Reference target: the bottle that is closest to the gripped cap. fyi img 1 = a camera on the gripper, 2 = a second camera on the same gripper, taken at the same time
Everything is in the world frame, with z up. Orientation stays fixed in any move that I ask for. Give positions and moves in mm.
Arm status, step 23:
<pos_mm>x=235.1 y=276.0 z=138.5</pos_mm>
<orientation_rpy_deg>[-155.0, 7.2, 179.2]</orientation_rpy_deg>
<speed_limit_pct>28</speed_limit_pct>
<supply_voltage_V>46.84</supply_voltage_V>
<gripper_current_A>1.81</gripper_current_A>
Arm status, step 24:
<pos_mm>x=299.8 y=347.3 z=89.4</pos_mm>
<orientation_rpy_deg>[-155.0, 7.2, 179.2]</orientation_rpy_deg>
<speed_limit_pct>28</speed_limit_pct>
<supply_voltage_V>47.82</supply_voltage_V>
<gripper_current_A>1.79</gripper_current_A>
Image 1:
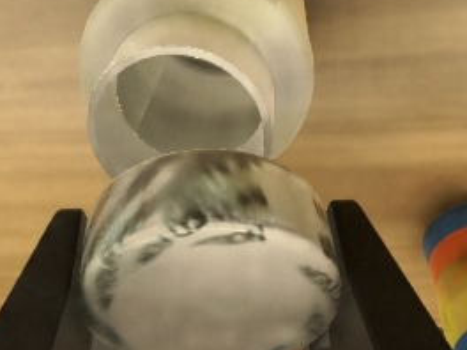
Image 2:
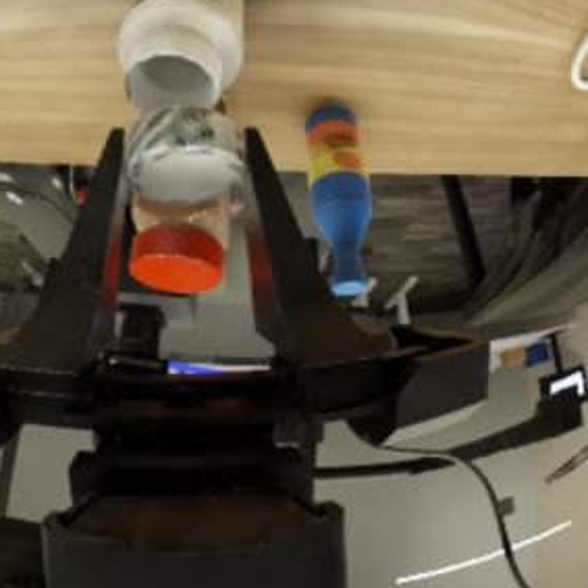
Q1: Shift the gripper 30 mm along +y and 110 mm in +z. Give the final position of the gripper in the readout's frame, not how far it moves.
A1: x=299.8 y=377.3 z=199.4
